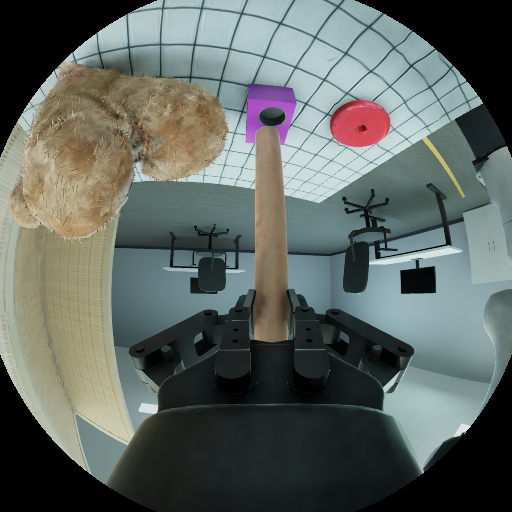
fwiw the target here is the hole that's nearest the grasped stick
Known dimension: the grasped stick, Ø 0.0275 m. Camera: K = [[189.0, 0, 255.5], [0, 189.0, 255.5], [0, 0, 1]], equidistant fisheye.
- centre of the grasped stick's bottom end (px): [267, 134]
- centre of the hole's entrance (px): [272, 117]
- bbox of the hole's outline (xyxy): [259, 107, 285, 125]
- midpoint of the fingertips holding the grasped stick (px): [271, 303]
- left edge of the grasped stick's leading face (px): [255, 134]
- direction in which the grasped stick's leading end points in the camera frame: [0.00, -0.98, 0.19]
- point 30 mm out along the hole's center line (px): [273, 133]
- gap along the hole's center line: 24 mm
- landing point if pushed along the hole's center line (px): [266, 121]
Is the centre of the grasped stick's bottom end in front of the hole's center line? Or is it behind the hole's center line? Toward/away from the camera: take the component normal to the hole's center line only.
behind
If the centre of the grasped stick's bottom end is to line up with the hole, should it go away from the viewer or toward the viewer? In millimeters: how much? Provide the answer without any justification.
7 mm toward
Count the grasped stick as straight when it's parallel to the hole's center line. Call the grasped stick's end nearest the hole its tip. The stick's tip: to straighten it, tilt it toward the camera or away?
Toward, by 3°.
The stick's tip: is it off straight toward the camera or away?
Away, by 3°.
